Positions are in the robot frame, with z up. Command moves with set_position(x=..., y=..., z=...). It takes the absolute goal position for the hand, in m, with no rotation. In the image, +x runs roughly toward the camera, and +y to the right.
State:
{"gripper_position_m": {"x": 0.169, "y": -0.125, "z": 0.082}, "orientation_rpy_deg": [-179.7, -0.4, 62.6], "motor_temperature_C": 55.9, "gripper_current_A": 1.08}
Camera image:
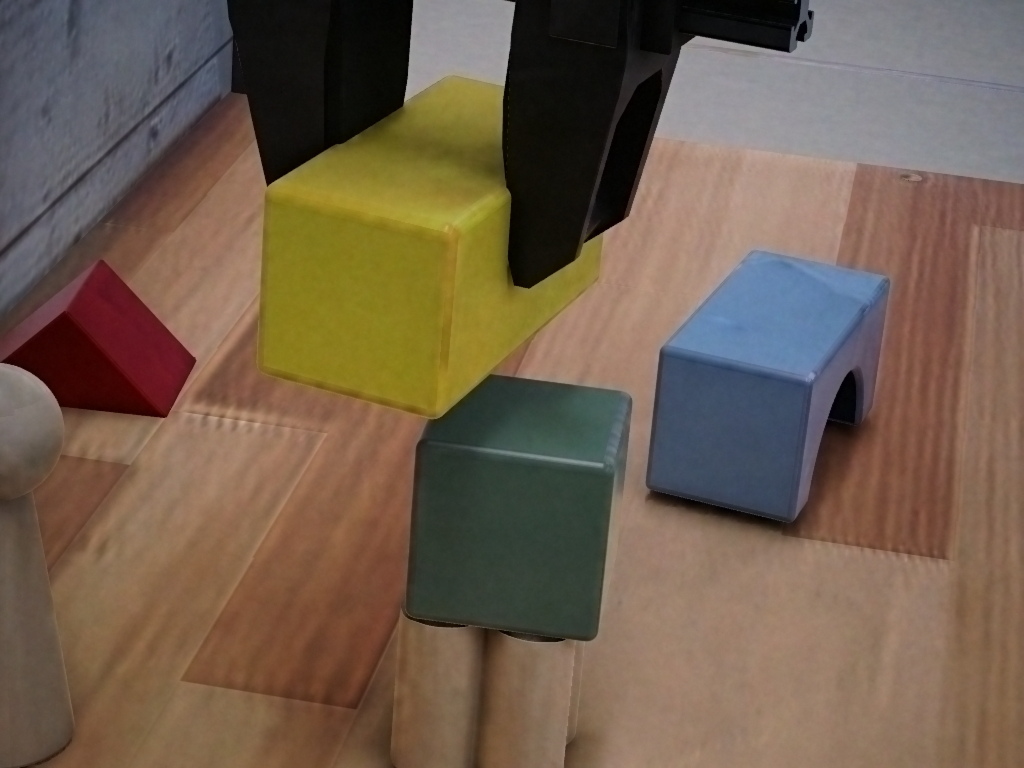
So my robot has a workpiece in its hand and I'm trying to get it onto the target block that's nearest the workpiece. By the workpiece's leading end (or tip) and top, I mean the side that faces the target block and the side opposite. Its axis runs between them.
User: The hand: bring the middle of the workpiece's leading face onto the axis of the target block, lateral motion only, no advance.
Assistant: set_position(x=0.175, y=-0.111, z=0.082)

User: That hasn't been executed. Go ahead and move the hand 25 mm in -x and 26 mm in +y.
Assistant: set_position(x=0.144, y=-0.099, z=0.082)

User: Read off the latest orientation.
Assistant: [-179.7, -0.4, 62.6]
